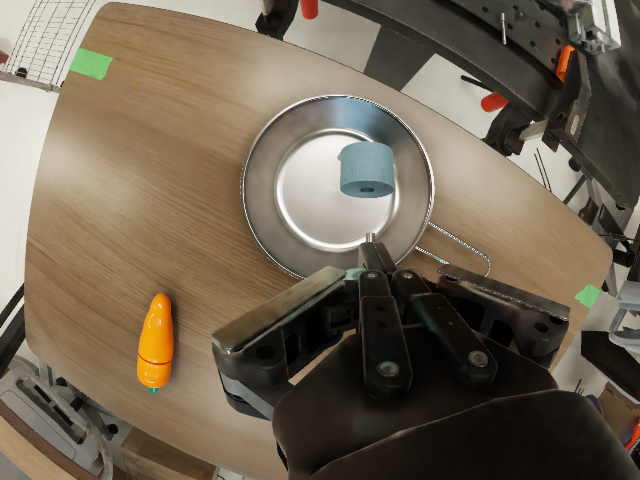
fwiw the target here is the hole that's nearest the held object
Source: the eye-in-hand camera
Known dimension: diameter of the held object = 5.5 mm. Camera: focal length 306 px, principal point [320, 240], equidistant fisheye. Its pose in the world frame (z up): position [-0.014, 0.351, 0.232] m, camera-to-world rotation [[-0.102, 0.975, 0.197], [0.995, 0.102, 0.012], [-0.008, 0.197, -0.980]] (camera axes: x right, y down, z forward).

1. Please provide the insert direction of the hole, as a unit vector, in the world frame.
[-0.93, -0.05, -0.36]
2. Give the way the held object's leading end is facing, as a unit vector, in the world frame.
[-0.95, -0.13, -0.29]
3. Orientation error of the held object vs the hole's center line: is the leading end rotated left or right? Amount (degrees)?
4 degrees left
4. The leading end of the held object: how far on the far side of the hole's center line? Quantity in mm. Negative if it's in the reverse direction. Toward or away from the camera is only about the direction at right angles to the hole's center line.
0.5
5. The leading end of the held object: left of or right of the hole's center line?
right
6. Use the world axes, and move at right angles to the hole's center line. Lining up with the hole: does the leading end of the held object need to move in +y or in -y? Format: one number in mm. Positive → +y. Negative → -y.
-2.0
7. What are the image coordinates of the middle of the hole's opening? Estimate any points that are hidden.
[367, 190]
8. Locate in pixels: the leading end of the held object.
[370, 233]
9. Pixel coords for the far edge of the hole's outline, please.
[367, 192]
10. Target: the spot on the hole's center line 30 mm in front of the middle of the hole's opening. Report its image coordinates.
[366, 240]
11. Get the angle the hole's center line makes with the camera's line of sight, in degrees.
71
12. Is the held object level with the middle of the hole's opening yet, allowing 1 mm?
no
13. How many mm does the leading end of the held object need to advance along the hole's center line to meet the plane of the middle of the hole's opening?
25.5 mm
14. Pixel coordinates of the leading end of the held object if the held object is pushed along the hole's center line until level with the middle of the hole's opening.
[370, 190]
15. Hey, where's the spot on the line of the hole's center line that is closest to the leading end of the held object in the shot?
[366, 232]
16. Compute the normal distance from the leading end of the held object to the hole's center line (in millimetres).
2.1
